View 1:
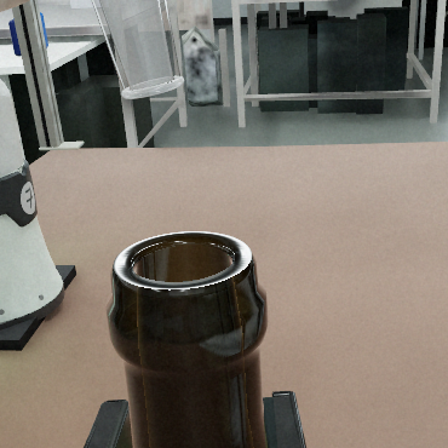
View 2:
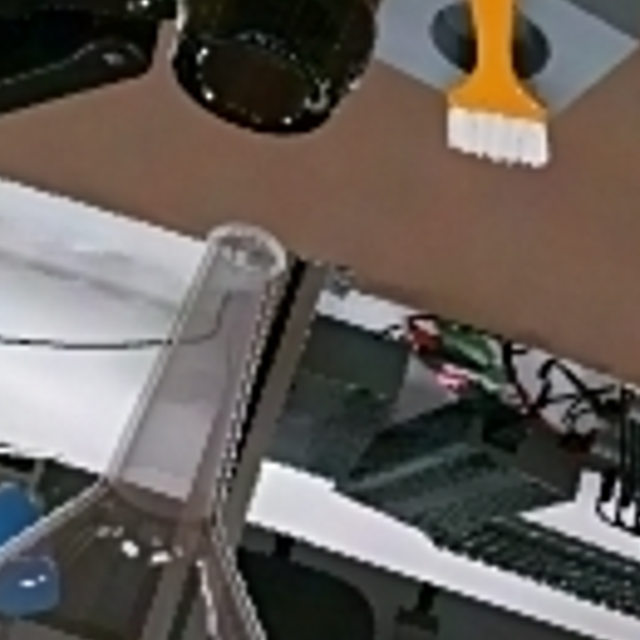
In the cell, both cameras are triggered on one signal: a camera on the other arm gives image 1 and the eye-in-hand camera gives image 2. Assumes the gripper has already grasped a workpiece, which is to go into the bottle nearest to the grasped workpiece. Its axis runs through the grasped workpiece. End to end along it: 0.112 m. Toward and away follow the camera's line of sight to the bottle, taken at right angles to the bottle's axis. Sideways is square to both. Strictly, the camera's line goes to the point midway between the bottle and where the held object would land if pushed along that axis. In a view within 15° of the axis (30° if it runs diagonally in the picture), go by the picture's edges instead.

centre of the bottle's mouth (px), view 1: (183, 258)
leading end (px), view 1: (154, 91)
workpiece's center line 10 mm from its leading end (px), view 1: (139, 37)
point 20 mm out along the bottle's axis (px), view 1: (173, 161)
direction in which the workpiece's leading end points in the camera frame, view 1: [0.21, 0.89, 0.42]
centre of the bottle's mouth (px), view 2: (252, 85)
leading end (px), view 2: (247, 248)
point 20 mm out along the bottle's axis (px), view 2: (210, 184)
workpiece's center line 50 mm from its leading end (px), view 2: (144, 541)
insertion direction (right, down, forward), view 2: [0.25, -0.93, 0.26]
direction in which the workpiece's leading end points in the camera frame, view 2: [0.18, -0.89, 0.41]
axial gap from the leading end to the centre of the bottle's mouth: 30.9 mm
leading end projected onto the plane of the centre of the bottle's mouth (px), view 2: (310, 87)
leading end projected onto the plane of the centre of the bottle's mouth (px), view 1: (170, 239)

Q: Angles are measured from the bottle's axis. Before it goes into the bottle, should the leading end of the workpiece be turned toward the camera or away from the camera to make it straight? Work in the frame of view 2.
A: toward

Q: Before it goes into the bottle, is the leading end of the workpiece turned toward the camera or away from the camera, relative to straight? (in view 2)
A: away

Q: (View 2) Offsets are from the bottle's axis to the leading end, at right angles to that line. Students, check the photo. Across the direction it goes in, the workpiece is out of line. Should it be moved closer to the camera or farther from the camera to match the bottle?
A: Farther

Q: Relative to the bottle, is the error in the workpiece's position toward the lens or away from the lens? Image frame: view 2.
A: Toward the lens

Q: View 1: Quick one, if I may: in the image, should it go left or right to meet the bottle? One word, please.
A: right

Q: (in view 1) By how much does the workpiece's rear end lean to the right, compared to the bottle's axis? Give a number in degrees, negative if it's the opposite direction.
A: -9

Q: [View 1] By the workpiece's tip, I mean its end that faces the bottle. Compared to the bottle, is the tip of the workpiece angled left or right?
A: Right.
